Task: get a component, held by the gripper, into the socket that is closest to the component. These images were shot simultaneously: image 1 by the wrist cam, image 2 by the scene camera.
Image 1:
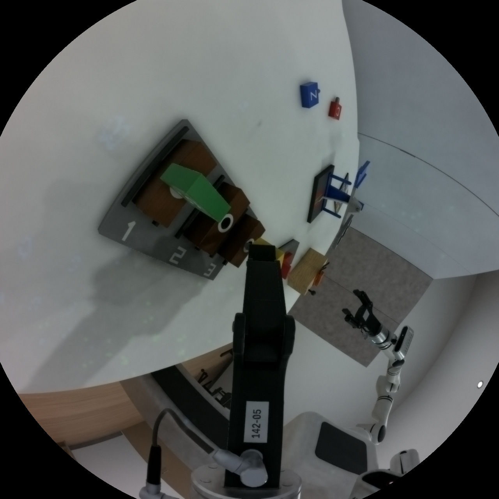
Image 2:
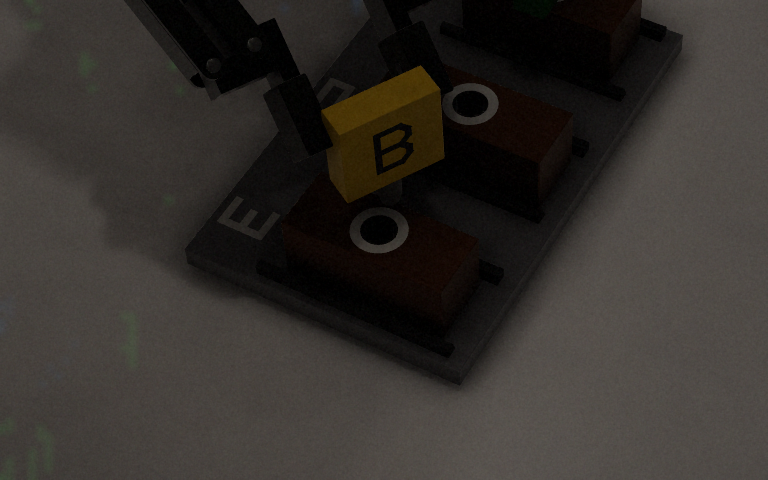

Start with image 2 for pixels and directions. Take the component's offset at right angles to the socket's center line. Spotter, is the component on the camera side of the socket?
No
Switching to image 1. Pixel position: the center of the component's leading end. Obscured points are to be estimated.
(245, 244)
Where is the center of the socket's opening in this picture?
(248, 245)
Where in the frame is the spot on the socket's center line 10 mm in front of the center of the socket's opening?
(257, 251)
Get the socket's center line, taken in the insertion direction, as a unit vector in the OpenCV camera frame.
[-0.74, -0.49, 0.46]
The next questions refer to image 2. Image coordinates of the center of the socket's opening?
(378, 229)
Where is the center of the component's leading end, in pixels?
(390, 199)
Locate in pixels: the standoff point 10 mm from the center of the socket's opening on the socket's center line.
(376, 203)
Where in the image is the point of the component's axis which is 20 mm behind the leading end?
(384, 143)
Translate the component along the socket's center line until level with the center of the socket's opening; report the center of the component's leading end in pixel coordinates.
(390, 203)
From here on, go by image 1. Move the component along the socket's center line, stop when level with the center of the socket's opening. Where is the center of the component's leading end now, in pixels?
(244, 243)
